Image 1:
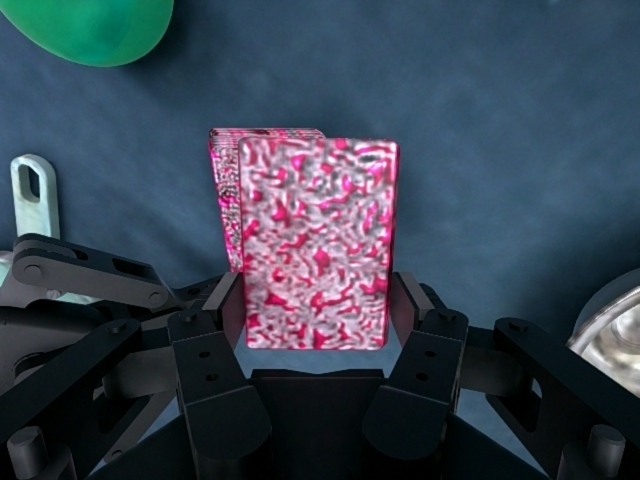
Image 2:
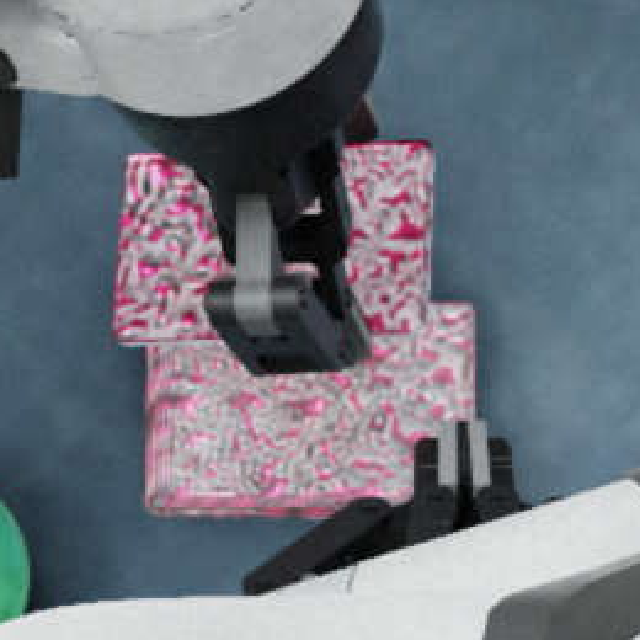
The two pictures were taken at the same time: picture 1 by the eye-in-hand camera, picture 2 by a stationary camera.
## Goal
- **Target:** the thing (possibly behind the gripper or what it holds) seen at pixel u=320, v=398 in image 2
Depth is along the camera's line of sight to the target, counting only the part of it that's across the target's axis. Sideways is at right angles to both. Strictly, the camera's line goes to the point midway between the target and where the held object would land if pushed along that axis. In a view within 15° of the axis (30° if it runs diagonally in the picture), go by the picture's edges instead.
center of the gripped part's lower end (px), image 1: (320, 251)
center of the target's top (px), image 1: (273, 226)
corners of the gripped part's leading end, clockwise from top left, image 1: (242, 140), (400, 141), (387, 346), (253, 345)
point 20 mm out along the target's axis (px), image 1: (263, 243)
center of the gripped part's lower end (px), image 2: (278, 243)
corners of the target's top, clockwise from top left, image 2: (165, 298), (475, 301), (476, 500), (163, 498)
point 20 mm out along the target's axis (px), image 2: (321, 381)
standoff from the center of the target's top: 46.1 mm
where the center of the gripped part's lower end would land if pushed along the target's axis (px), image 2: (277, 286)
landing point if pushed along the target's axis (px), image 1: (333, 207)
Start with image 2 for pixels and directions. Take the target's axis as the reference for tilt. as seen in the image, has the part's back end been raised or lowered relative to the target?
it's been raised.
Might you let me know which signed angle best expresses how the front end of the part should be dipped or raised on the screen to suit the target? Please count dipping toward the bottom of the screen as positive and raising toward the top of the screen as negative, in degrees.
-8.7°
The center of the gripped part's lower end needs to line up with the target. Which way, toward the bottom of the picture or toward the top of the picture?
down
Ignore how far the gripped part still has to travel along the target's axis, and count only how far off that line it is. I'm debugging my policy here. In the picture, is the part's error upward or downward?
Upward
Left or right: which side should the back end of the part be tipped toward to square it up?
Right
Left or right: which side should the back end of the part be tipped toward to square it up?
Right
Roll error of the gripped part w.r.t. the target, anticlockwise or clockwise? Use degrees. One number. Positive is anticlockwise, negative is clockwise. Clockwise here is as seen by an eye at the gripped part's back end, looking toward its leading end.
-1.1
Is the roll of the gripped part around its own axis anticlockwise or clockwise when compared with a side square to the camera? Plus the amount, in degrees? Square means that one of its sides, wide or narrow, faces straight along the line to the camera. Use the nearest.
clockwise, 25.9 degrees
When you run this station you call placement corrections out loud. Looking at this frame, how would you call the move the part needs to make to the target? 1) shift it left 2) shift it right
2
